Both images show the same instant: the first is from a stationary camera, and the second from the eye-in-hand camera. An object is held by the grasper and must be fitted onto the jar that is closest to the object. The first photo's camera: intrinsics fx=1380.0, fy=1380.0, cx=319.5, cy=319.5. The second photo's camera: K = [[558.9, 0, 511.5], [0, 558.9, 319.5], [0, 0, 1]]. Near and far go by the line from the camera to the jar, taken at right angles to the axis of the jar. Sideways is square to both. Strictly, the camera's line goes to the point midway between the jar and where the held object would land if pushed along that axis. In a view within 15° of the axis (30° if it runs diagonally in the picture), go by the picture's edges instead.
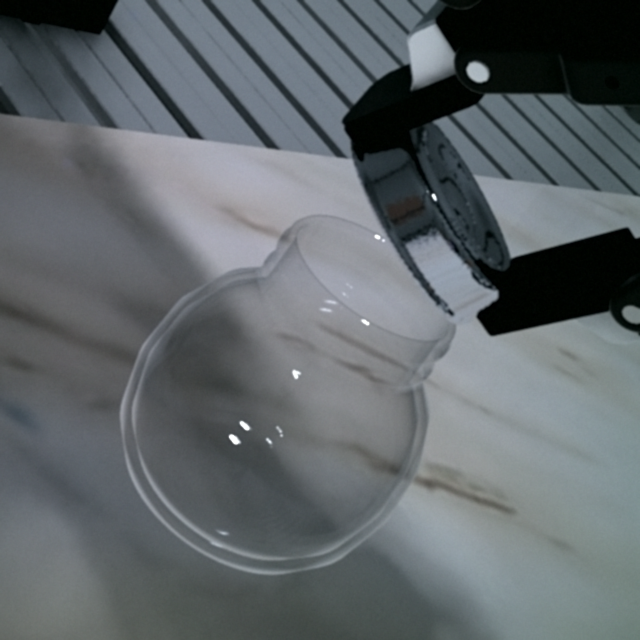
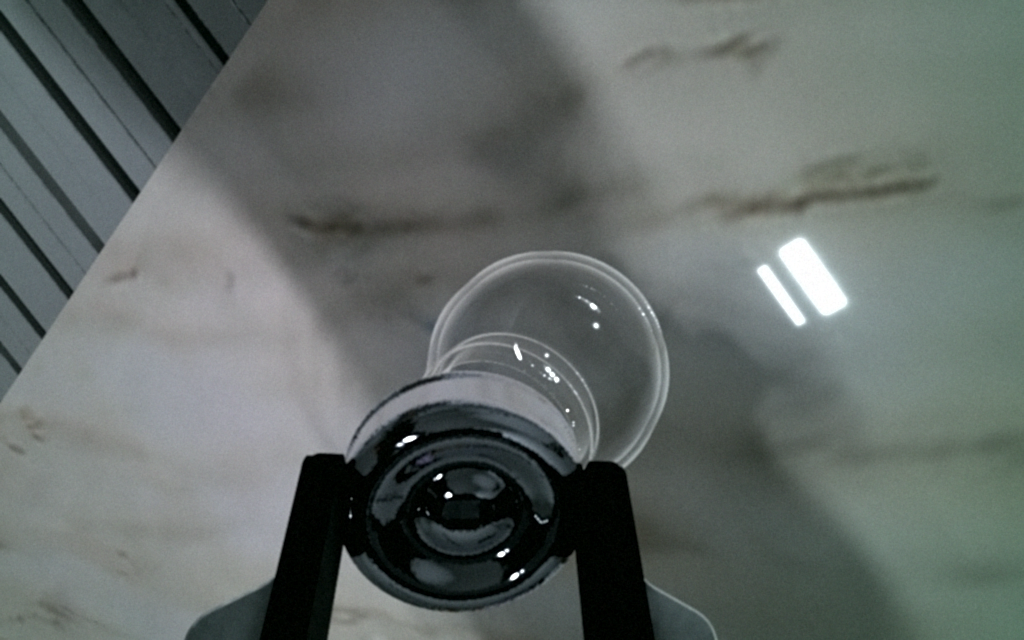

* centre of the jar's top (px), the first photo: [375, 277]
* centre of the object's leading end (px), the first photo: [410, 227]
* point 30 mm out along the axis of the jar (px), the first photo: [444, 180]
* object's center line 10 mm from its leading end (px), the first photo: [447, 206]
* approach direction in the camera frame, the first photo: [-0.51, 0.73, 0.46]
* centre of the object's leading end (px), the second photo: [464, 476]
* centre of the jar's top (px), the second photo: [491, 442]
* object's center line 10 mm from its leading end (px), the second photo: [465, 505]
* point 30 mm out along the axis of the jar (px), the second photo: [436, 515]
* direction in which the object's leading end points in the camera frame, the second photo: [-0.10, -0.33, 0.94]
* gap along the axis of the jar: 15.9 mm
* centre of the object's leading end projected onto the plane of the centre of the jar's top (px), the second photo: [490, 442]
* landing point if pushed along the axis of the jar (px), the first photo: [375, 277]

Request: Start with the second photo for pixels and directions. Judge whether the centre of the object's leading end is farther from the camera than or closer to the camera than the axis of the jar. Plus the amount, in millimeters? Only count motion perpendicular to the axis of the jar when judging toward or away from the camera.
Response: 0.1 mm farther

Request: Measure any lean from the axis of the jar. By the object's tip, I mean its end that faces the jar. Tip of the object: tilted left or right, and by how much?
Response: Left by 21.8°

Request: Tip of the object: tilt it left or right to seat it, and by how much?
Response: Right by 21.8°

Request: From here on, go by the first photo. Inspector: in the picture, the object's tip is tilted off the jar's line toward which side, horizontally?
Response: Left
